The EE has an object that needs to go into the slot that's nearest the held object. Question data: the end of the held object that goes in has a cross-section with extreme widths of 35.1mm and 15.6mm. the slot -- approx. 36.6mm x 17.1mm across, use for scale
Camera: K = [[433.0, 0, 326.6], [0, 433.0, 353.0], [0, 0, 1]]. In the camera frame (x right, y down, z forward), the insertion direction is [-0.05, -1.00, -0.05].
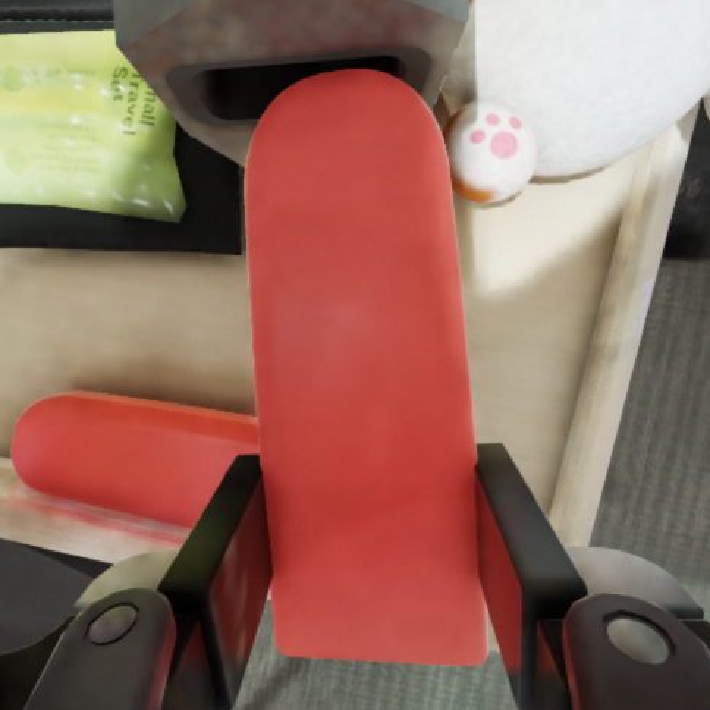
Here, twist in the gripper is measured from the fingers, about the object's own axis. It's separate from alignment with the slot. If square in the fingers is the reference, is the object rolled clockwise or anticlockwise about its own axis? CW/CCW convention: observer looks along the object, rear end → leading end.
Anticlockwise
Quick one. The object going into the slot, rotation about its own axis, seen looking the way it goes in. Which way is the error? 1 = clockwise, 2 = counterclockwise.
2
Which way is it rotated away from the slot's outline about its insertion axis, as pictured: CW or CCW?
CCW
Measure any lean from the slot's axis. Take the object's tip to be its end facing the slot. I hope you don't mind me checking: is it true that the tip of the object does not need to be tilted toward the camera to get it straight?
Yes
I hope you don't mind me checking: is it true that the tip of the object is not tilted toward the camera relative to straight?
No
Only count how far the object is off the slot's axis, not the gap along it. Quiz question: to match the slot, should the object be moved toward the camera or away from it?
Away from it
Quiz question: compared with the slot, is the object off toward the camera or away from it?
Toward it
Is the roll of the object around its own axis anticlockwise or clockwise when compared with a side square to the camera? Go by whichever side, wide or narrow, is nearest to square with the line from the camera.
Anticlockwise
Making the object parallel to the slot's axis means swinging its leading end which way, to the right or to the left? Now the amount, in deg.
Right, 2 degrees
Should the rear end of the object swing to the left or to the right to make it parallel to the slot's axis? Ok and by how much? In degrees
Left, 2 degrees
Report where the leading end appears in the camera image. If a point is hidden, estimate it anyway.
[337, 84]
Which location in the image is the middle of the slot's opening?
[300, 91]
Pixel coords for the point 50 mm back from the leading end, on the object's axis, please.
[358, 366]
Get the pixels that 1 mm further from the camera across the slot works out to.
3.1
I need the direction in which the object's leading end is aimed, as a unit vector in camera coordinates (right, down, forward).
[-0.08, -0.98, -0.15]
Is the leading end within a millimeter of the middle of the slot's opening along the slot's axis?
Yes
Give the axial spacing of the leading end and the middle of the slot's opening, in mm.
0.5 mm
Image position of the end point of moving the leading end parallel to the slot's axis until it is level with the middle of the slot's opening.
[337, 81]
